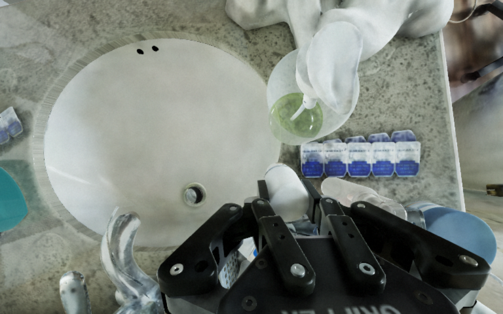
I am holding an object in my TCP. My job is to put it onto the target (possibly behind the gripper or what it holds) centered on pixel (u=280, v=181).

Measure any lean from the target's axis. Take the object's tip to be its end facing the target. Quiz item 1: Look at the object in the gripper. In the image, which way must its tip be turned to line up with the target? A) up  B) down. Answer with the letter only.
B

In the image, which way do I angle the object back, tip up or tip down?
Tip down

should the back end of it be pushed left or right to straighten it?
left
